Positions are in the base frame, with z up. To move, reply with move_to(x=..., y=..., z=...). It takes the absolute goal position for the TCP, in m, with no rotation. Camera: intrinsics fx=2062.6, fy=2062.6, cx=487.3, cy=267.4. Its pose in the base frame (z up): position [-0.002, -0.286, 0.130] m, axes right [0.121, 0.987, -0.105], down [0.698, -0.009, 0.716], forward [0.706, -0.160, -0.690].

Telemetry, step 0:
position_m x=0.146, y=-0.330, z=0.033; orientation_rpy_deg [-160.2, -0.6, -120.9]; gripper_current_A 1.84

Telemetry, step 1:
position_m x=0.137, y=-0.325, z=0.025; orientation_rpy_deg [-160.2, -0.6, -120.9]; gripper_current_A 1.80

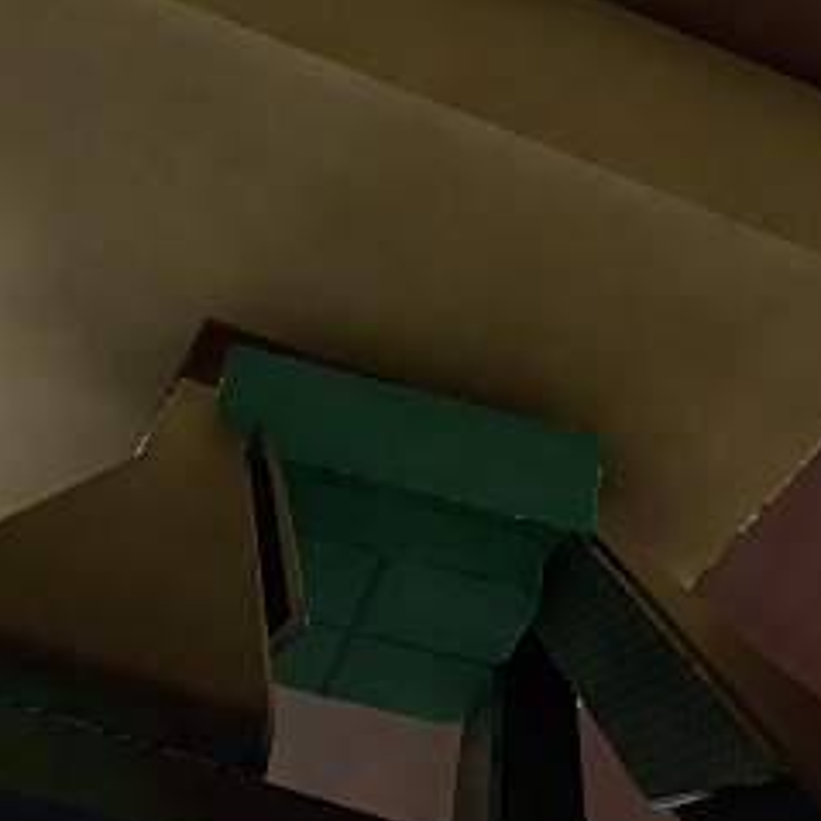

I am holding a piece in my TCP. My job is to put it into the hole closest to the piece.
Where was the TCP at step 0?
x=0.146, y=-0.330, z=0.033
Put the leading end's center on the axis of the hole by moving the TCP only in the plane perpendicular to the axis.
move_to(x=0.142, y=-0.330, z=0.025)
